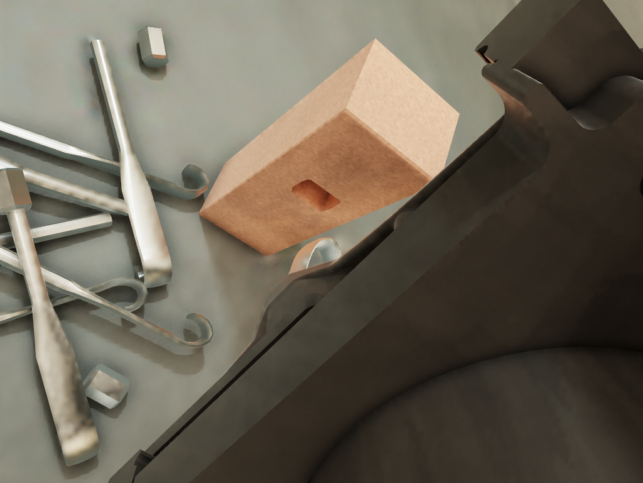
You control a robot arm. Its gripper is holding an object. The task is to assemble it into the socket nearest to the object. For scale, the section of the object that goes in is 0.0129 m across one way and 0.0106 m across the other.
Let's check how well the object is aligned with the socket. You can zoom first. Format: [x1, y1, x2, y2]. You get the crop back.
[270, 130, 420, 280]
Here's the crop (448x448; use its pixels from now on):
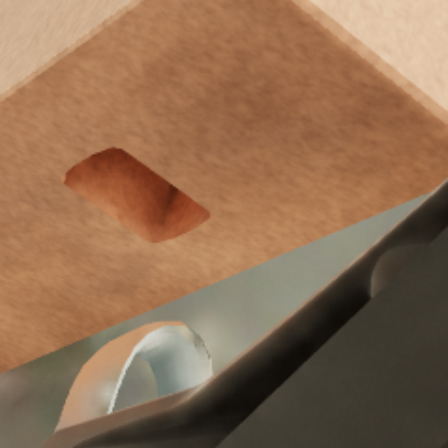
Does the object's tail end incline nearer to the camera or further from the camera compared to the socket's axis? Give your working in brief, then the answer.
If it were straight, the object would be seen about 63° from end-on
It's seen about 60° from end-on
Its tail end leans 63 - 60 = 3° nearer to the camera, so its leading end points further from the camera
So: Nearer
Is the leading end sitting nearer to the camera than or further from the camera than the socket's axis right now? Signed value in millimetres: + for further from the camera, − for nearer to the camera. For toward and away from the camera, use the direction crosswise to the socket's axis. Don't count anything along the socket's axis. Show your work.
Leading end at (169, 336), socket at (135, 197)
Gap along the axis ≈ 9.3 mm
Pushed straight in, it lands at (194, 270)
Its miss has a component of 45.2 px further from the camera
Scale that way ≈ 4.4 px/mm
Offset = 45.2 / 4.4 = 10.3 mm
So: 10.3
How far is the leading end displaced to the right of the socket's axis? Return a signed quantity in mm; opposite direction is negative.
9.4
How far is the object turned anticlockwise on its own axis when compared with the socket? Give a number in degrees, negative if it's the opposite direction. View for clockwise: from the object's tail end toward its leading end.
1
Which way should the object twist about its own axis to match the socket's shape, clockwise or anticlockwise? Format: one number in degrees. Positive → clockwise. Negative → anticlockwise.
1
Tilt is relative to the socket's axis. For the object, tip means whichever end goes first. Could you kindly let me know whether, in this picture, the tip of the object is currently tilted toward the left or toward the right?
The tip is tilted toward the right.
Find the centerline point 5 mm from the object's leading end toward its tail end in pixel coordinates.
(153, 371)
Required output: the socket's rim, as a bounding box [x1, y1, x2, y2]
[54, 142, 218, 247]
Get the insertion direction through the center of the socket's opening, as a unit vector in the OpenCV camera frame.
[0.33, -0.83, 0.45]
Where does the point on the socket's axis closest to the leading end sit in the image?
(106, 265)
